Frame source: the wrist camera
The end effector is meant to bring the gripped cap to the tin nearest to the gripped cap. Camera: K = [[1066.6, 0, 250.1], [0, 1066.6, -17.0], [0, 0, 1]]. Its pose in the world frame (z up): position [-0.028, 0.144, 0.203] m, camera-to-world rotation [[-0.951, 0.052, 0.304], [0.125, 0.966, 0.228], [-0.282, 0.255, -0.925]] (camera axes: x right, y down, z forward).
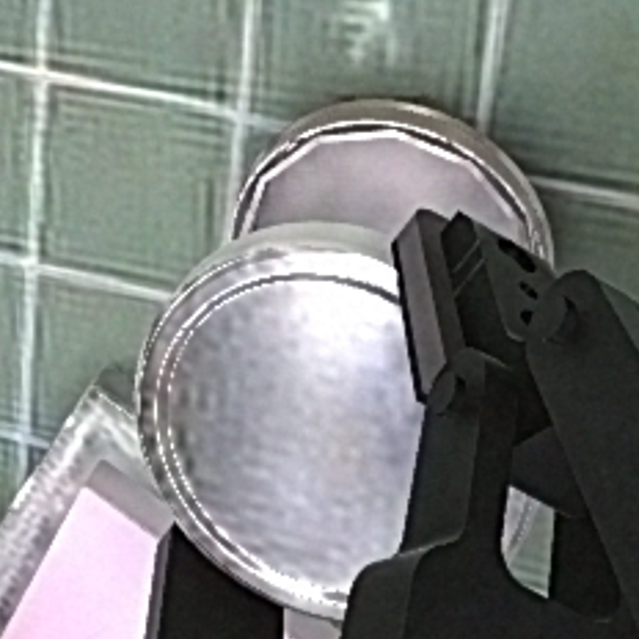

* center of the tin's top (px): [381, 270]
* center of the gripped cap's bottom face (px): [337, 410]
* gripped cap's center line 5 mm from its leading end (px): [331, 427]
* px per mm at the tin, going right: 5.1
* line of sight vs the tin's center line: 31°
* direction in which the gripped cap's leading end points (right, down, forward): [0.29, -0.18, 0.94]
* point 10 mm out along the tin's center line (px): [372, 296]
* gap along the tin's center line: 39.5 mm
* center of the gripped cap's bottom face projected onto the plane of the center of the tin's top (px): [378, 287]
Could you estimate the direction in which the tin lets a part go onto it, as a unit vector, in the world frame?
[0.00, 0.00, -1.00]
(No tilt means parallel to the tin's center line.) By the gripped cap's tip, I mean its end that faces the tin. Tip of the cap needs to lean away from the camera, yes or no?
No
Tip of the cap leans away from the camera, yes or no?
Yes
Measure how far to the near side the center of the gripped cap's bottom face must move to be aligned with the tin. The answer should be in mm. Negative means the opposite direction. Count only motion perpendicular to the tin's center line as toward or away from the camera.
4.0
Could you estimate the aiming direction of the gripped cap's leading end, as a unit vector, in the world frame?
[0.00, 0.08, -1.00]
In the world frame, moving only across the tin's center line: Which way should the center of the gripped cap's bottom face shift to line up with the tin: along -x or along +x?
-x
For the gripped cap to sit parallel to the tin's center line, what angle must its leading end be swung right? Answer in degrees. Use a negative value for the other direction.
-1
